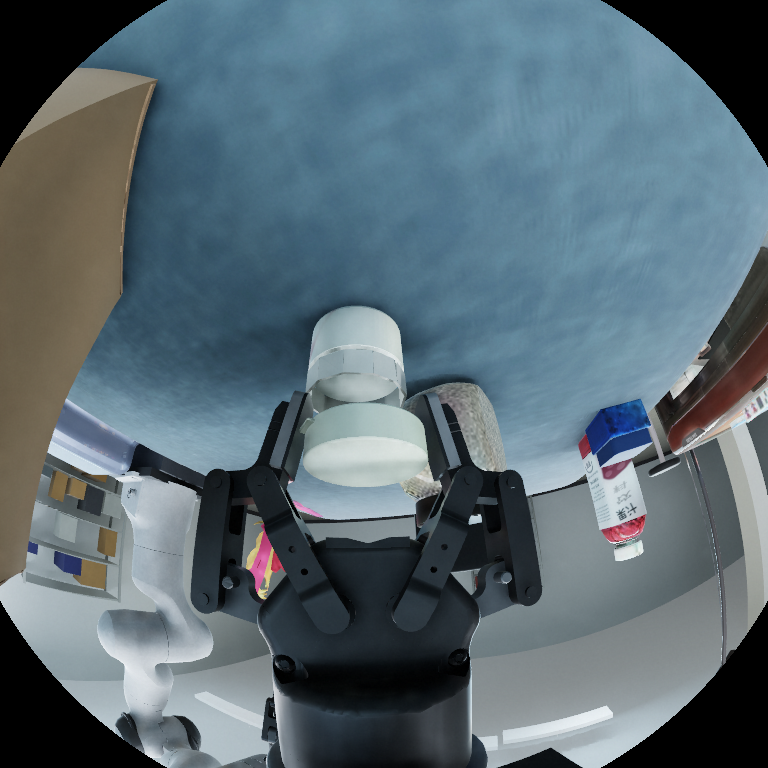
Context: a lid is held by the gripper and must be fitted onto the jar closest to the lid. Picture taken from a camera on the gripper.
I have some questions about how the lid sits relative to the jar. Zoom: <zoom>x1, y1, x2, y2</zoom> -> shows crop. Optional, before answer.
<zoom>220, 300, 470, 550</zoom>
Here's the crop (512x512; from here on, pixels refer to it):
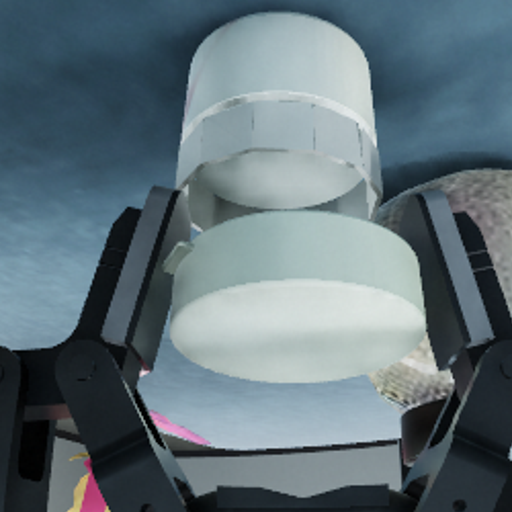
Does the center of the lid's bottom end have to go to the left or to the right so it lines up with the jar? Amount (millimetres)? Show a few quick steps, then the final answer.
Leading end at (296, 276), jar at (278, 207)
Gap along the axis ≈ 22.2 mm
Pushed straight on, it lands at (295, 191)
Its miss has a component of 16.8 px to the right
Scale that way ≈ 4.1 px/mm
Offset = 16.8 / 4.1 = 4.1 mm
Answer: Left, 4.1 mm
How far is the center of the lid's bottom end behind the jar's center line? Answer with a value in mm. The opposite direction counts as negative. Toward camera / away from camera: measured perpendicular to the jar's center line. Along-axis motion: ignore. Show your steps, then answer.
Leading end at (296, 276), jar at (278, 207)
Gap along the axis ≈ 22.2 mm
Pushed straight on, it lands at (295, 191)
Its miss has a component of 16.3 px toward the viewer
Scale that way ≈ 2.08 px/mm
Offset = 16.3 / 2.08 = 7.8 mm
Answer: -7.8
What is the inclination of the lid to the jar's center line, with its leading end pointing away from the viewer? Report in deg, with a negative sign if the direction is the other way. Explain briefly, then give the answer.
Leading end at (296, 276)
10 mm back along its center line: (297, 317)
If it were straight, that would be at (297, 319)
The difference has a component of 1.4 px toward the viewer
At about 1.54 px/mm, that's 1.4 / 1.54 = 0.9 mm
Its rear end leans asin(0.9 / 10) = 5° that way, so its leading end points away from the viewer
Answer: 5
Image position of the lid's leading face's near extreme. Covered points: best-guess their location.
(297, 207)
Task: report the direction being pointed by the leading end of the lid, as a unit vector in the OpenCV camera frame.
[-0.05, -0.79, 0.61]
